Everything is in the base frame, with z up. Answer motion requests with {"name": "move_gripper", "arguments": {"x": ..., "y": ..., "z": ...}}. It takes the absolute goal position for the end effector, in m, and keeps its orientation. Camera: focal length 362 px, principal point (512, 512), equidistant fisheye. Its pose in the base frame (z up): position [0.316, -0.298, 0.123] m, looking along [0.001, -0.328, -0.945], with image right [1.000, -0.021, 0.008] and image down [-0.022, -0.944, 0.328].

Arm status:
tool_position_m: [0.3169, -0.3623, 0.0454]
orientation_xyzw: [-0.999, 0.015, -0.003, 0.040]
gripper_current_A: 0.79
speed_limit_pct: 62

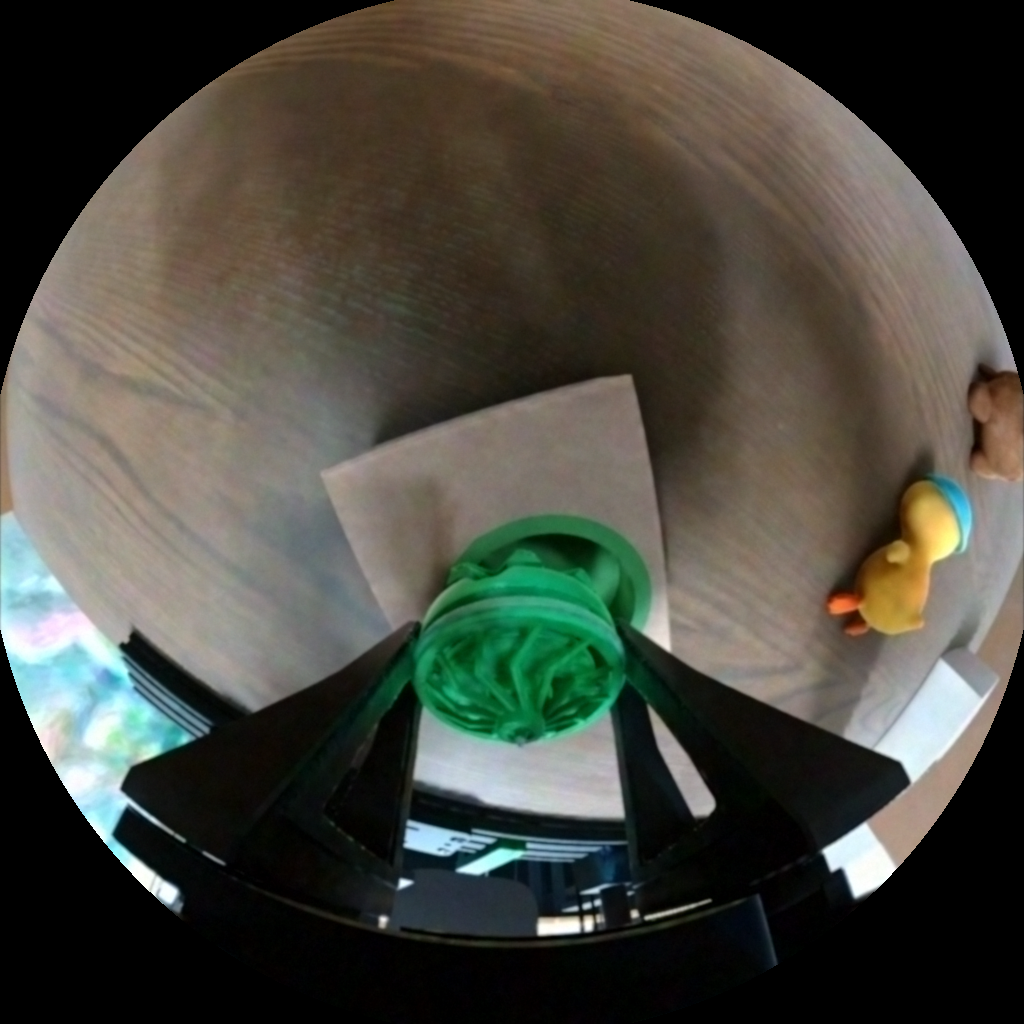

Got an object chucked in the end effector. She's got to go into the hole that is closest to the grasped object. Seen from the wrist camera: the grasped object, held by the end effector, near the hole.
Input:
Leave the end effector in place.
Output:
{"name": "move_gripper", "arguments": {"x": 0.3169, "y": -0.3623, "z": 0.0454}}
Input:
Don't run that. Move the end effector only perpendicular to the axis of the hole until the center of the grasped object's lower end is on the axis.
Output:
{"name": "move_gripper", "arguments": {"x": 0.3261, "y": -0.3620, "z": 0.0454}}
